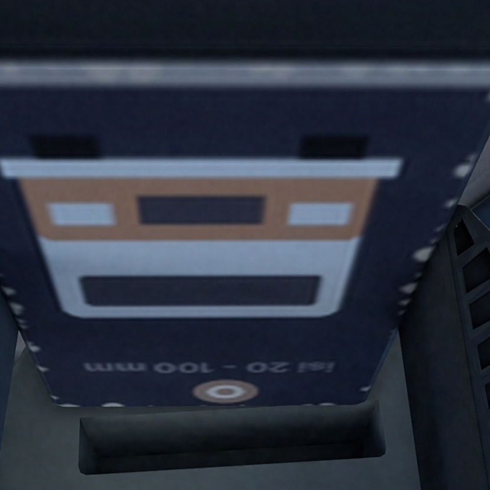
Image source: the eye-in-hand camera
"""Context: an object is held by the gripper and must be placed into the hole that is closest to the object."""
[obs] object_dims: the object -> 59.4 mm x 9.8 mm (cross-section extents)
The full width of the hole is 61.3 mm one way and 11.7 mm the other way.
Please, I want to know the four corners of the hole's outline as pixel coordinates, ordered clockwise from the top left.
(79, 417), (378, 400), (387, 456), (77, 475)
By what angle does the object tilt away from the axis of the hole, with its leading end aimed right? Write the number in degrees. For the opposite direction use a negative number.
-1.0
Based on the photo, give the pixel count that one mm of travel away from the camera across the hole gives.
4.9
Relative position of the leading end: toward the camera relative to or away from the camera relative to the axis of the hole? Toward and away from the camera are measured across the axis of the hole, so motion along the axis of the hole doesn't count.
Away
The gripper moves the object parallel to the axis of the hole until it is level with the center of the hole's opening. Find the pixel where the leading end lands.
(210, 406)
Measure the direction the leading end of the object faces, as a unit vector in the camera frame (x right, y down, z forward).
[-0.02, 0.54, 0.84]
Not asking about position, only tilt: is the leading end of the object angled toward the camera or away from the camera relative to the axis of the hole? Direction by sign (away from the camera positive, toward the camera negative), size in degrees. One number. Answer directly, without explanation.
0.5
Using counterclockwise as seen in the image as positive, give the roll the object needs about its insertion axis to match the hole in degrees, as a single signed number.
2.8
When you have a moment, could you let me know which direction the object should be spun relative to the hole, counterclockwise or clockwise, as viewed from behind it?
Counterclockwise
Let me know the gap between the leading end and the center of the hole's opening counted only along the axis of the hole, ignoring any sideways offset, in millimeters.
13 mm
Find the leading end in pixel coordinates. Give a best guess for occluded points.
(209, 383)
